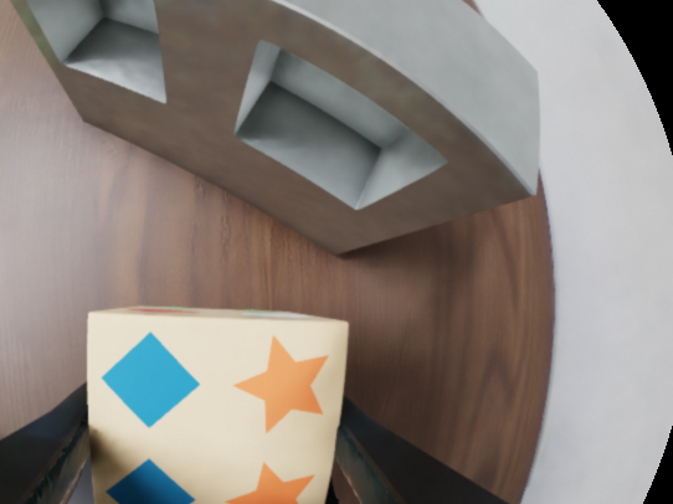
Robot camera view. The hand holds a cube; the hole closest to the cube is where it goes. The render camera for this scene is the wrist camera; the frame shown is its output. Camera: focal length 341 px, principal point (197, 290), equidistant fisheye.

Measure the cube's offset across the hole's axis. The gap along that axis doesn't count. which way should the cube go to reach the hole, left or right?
right
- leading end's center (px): (216, 310)
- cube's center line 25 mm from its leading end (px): (212, 407)
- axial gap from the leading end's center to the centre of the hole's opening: 55 mm
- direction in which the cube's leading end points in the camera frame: [0.04, -1.00, 0.02]
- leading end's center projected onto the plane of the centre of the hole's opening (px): (310, 139)

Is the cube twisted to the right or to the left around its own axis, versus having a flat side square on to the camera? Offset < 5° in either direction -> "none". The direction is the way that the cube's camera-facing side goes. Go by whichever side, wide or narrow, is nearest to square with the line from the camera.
none

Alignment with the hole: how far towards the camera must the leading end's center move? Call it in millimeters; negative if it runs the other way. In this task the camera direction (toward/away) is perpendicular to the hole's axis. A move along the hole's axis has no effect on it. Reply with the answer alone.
2

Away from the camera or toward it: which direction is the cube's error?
Away from the camera.

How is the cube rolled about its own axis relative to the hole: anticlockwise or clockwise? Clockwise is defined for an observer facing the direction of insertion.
anticlockwise

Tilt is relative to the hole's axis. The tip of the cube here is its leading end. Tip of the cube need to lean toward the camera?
No

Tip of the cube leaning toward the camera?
Yes
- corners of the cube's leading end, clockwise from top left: (87, 309), (138, 304), (288, 310), (351, 319)

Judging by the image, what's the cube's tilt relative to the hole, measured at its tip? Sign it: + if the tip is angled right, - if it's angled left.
-27°

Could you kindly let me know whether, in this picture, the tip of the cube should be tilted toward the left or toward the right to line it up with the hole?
The tip should be tilted toward the right.
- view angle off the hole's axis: 57°
